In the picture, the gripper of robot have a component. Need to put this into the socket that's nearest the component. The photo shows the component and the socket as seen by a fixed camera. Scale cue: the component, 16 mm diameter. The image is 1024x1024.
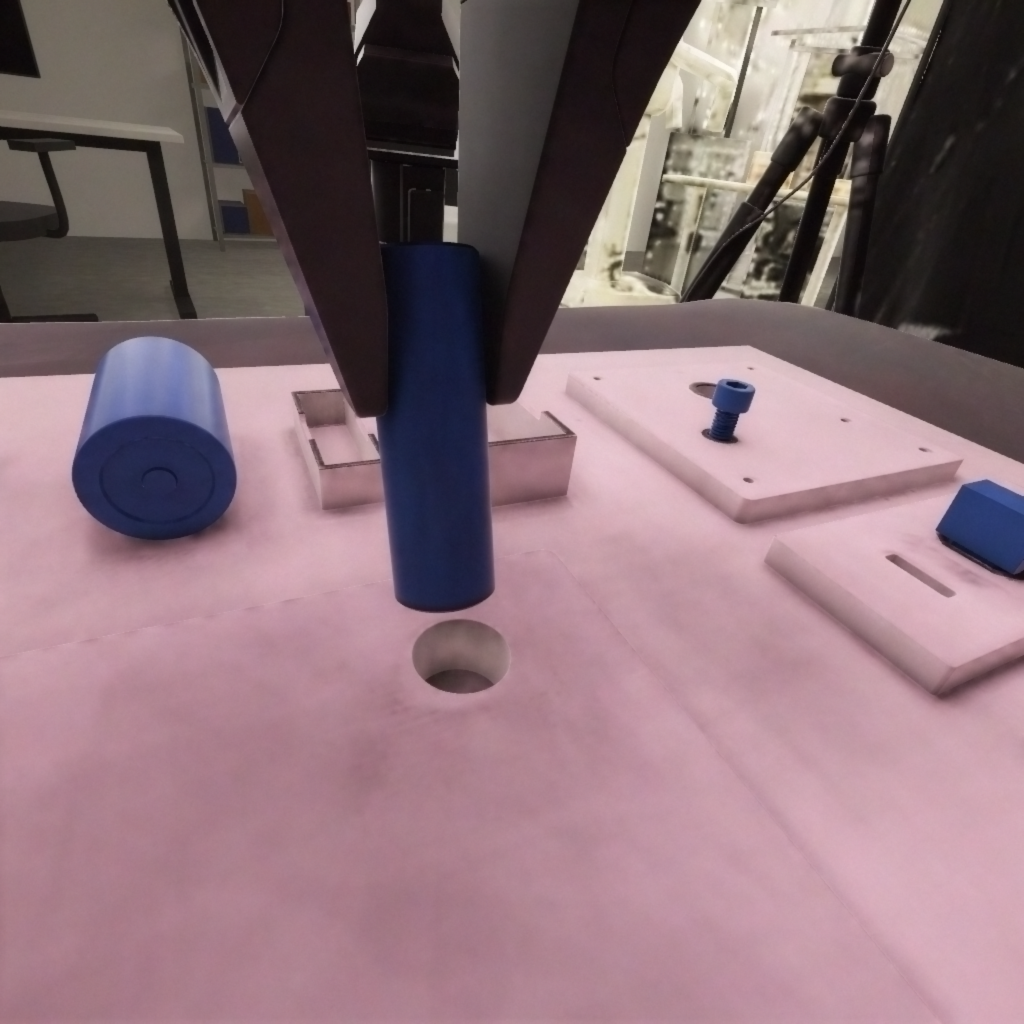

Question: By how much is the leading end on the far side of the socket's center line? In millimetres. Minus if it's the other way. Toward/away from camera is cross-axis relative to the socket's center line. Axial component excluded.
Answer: -1

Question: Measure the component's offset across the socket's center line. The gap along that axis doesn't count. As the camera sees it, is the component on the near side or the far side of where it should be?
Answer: the near side

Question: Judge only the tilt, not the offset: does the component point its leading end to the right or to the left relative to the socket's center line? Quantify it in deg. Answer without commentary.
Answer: 7° right

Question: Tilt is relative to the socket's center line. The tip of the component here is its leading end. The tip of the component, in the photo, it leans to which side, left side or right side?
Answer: right

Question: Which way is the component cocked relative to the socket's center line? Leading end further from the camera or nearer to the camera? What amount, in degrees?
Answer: 16° nearer

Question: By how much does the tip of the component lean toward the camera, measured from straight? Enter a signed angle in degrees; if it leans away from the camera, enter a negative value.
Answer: 16°
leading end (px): (445, 591)
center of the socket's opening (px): (462, 653)
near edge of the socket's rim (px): (460, 693)
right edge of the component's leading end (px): (495, 588)
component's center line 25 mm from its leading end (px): (433, 436)
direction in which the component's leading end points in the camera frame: [0.04, 0.95, 0.29]
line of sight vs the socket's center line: 43°
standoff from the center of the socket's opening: 15 mm
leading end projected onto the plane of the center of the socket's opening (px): (442, 657)
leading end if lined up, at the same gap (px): (467, 587)
